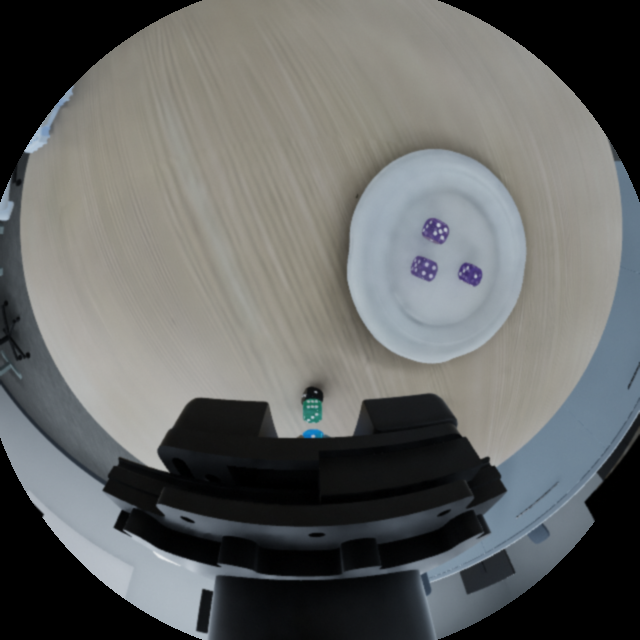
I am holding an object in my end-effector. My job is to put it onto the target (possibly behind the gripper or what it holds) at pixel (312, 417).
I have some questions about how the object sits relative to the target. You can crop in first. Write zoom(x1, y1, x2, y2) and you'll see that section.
zoom(260, 380, 360, 480)
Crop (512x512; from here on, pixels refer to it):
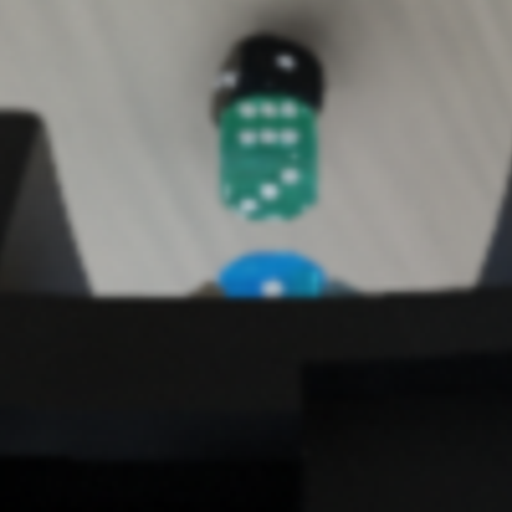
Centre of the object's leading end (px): (271, 281)
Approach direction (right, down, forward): [-0.05, -0.36, 0.93]
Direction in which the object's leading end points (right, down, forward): [-0.04, -0.37, 0.93]
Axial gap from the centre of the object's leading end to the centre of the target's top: 14.5 mm
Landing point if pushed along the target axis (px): (269, 207)

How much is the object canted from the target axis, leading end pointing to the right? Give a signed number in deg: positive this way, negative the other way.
0

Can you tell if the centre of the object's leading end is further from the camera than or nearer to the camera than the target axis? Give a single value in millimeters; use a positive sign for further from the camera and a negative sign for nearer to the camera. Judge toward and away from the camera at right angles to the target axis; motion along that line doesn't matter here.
3.4

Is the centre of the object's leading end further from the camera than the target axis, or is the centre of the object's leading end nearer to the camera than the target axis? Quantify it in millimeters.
Further, 3.4 mm

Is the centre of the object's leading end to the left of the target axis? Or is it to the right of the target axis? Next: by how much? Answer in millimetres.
Left, 0.1 mm
